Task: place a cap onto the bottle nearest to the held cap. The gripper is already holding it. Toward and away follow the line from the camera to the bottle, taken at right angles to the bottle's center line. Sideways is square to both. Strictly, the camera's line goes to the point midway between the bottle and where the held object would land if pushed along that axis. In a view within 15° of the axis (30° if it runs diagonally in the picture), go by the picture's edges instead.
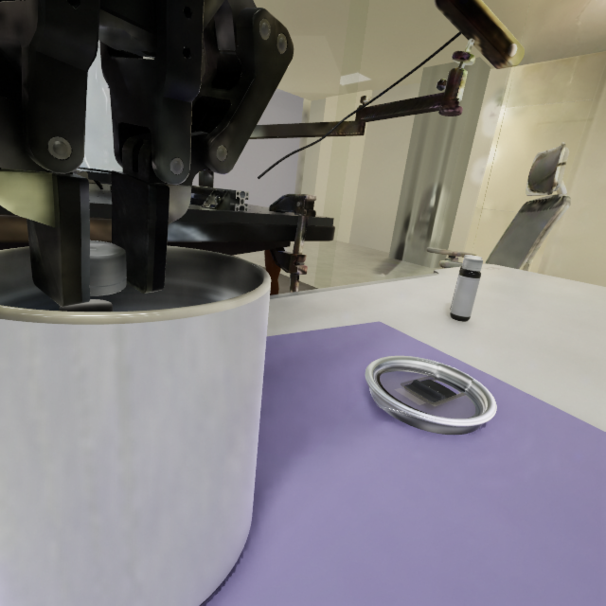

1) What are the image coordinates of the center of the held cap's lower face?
(92, 284)
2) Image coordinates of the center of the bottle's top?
(86, 306)
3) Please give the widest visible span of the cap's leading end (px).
71 px
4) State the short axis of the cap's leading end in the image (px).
22 px
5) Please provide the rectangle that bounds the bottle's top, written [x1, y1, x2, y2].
[59, 299, 112, 313]
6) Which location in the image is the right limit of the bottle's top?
(112, 304)
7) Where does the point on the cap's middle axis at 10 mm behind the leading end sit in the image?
(91, 257)
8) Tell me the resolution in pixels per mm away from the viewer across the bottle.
0.9
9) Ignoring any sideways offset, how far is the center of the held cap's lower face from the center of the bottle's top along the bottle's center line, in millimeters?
7.4 mm
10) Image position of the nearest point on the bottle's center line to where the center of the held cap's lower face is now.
(85, 286)
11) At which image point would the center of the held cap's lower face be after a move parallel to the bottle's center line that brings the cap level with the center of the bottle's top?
(93, 304)
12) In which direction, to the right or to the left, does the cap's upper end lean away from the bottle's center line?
right
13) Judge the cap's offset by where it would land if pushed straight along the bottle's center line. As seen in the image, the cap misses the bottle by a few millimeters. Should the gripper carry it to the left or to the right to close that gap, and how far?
To the left, 2.2 mm
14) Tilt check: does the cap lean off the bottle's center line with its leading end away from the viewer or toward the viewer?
away
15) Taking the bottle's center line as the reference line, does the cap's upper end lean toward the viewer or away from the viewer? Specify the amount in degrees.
toward, 6°
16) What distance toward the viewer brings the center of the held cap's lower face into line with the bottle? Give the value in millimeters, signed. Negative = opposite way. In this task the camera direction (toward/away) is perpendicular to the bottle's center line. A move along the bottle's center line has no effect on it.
1.4
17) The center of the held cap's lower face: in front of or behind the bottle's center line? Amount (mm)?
behind, 1.4 mm
